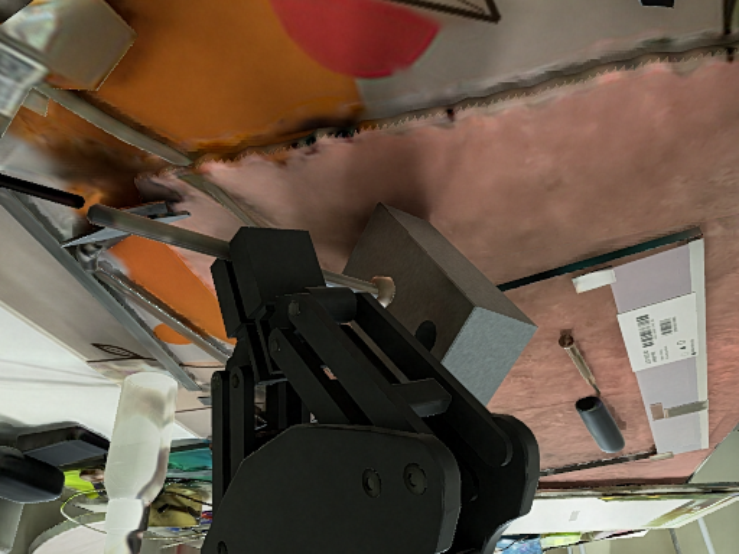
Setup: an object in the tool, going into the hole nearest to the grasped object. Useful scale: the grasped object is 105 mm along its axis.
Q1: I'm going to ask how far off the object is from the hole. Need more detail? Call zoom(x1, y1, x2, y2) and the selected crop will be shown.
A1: zoom(280, 240, 480, 440)
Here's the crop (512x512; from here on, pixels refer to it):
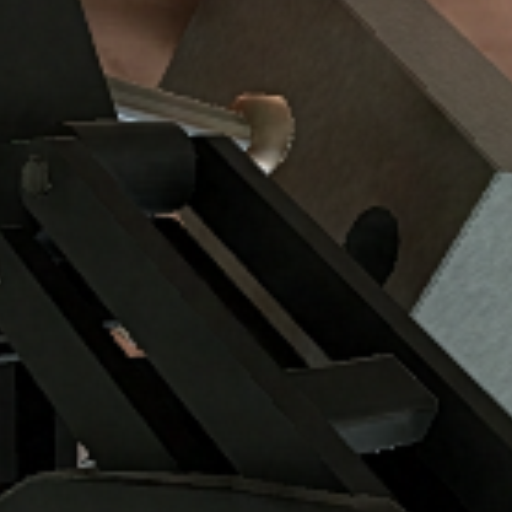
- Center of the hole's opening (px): [369, 251]
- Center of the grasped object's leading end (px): [273, 139]
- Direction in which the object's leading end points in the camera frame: [0.83, 0.25, 0.51]
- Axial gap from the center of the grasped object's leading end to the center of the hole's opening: 0.0164 m
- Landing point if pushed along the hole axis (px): [391, 176]
